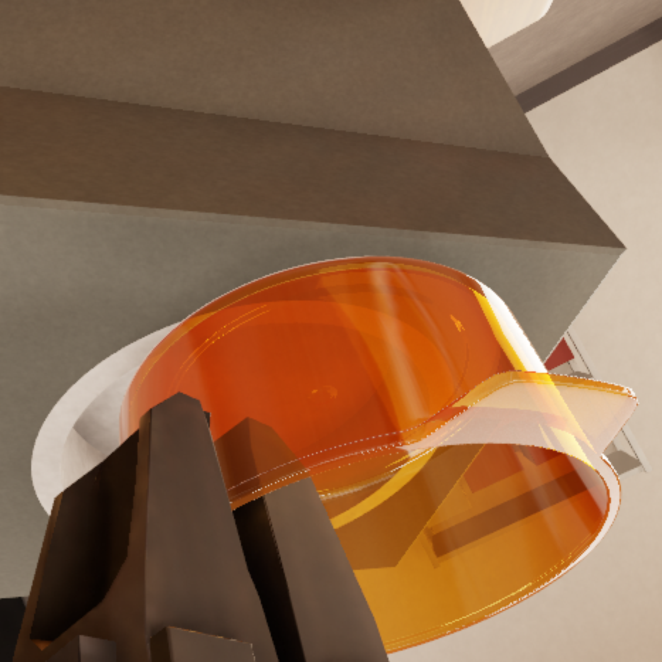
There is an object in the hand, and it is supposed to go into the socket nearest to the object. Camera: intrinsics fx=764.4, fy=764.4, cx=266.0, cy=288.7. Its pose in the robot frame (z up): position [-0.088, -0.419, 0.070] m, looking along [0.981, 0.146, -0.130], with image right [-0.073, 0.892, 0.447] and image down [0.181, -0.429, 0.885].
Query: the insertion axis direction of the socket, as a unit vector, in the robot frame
[0.58, 0.20, -0.79]

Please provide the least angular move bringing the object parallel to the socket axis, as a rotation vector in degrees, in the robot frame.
[-1, -2, -1]

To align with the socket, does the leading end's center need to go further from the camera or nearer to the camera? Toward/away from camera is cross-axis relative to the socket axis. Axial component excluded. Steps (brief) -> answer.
Leading end at (320,393), socket at (252,453)
Gap along the axis ≈ 3.7 mm
Pushed straight in, it lands at (315,379)
Its miss has a component of 53.3 px nearer to the camera
Scale that way ≈ 2.73 px/mm
Offset = 53.3 / 2.73 = 19.5 mm
Final answer: Further

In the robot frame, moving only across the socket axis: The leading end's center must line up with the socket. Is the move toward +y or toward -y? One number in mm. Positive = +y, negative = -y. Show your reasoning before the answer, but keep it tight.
Move to the right ≈ -17.4 mm, along [-0.09, 0.98, 0.18]
Move further from the camera ≈ 19.5 mm, along [0.81, -0.03, 0.59]
y: -17.4 × 0.98 + 19.5 × -0.03 = -17.6 mm
Final answer: -17.6

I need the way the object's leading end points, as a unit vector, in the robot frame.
[0.55, 0.23, -0.80]

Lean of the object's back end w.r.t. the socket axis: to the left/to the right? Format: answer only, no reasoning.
Left

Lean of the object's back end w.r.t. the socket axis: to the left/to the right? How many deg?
2° left

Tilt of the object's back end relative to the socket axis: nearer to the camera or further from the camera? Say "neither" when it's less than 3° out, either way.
neither

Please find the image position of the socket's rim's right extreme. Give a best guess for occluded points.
(429,402)

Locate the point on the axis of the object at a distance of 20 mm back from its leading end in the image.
(346,481)

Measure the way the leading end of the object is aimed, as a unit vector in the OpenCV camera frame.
[-0.19, -0.71, 0.68]

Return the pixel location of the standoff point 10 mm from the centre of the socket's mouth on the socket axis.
(261,492)

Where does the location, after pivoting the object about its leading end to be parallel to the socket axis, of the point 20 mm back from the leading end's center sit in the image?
(349,478)

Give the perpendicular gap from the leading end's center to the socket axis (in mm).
26.1
